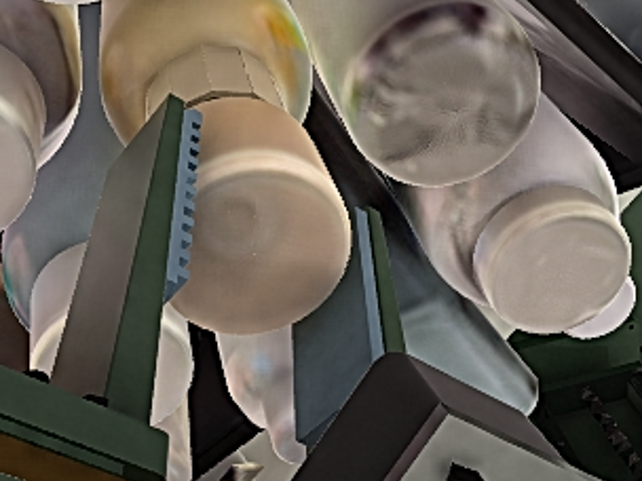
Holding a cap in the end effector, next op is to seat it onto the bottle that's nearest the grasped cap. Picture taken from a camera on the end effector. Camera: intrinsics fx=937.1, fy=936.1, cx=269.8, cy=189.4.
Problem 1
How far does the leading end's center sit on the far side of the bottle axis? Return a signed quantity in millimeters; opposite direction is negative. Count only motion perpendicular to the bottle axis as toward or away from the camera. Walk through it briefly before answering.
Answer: Leading end at [230, 181], bottle at [225, 161]
Gap along the axis ≈ 3.2 mm
Pushed straight on, it lands at [229, 174]
Its miss has a component of 13.5 px away from the camera
Scale that way ≈ 4.03 px/mm
Offset = 13.5 / 4.03 = 3.3 mm
Final answer: 3.3

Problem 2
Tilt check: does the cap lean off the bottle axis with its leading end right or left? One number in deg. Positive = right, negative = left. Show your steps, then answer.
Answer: Leading end at [230, 181]
30 mm back along its center line: [253, 249]
If it were straight, that would be at [247, 254]
The difference has a component of 6.9 px right
At about 5.28 px/mm, that's 6.9 / 5.28 = 1.3 mm
Its tail end leans asin(1.3 / 30) = 2° that way, so its leading end points left
Final answer: -2

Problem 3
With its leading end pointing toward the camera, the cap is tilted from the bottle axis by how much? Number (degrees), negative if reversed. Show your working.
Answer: If it were straight, the cap would be seen about 28° from end-on
It's seen about 27° from end-on
Its tail end leans 28 - 27 = 1° toward the camera, so its leading end points away from the camera
Final answer: -1

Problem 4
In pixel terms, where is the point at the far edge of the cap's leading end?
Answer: [248, 257]

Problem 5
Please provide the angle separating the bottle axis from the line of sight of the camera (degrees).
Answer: 27°

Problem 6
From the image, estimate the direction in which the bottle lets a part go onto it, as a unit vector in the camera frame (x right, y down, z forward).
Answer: [-0.14, -0.47, 0.87]

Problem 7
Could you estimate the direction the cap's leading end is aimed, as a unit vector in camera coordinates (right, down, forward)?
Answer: [-0.18, -0.43, 0.88]

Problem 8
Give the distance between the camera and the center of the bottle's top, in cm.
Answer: 20.5 cm

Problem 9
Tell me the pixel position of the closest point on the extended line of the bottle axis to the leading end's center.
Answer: [227, 168]

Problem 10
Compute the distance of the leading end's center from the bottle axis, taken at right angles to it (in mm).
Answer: 3.3 mm
